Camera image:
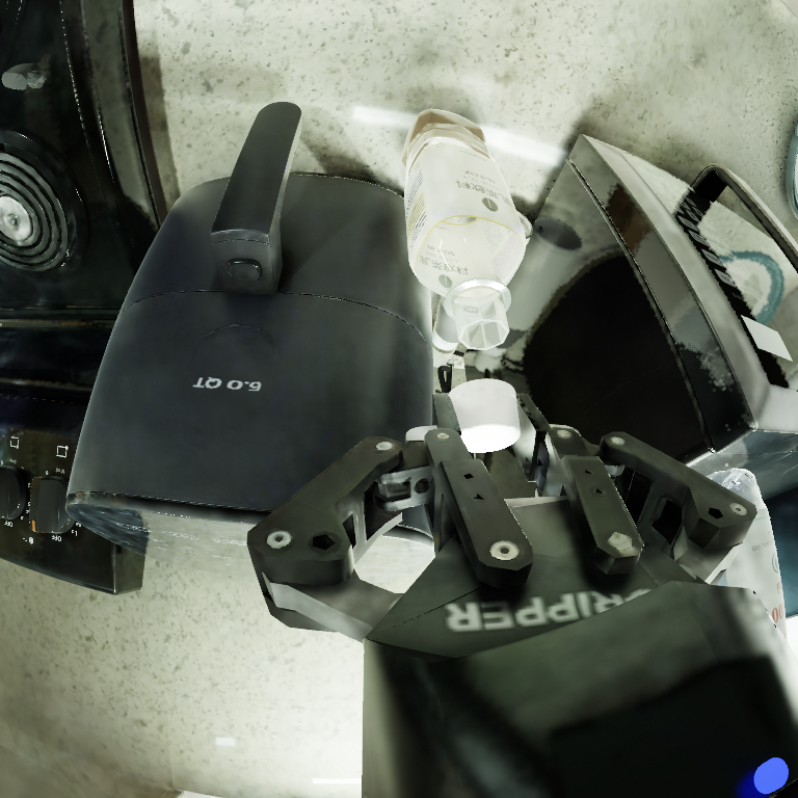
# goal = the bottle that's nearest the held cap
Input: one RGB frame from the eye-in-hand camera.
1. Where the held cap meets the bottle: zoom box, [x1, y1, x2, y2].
[380, 290, 590, 500]
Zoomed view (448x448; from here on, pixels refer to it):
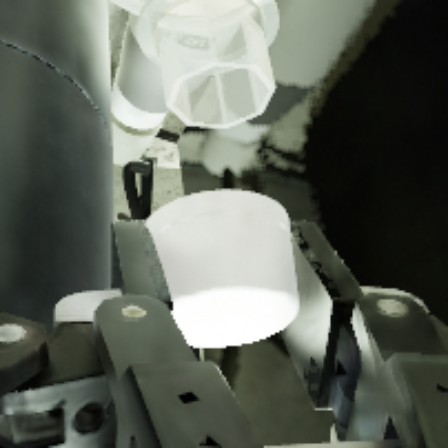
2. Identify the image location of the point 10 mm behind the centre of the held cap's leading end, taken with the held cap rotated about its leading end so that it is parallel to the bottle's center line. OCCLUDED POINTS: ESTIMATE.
[221, 274]
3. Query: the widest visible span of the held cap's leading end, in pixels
147 px
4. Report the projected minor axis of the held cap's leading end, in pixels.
72 px
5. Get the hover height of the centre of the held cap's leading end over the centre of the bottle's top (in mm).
30.8 mm
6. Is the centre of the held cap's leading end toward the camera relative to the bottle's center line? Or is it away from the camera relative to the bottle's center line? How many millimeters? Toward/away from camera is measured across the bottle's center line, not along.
away, 1.5 mm
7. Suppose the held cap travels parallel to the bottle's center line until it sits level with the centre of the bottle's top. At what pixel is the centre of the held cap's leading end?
[197, 104]
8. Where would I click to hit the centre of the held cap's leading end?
[215, 228]
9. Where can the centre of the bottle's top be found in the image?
[221, 96]
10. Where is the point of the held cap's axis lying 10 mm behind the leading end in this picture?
[220, 274]
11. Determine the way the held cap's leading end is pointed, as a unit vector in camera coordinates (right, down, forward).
[0.01, -0.87, 0.50]
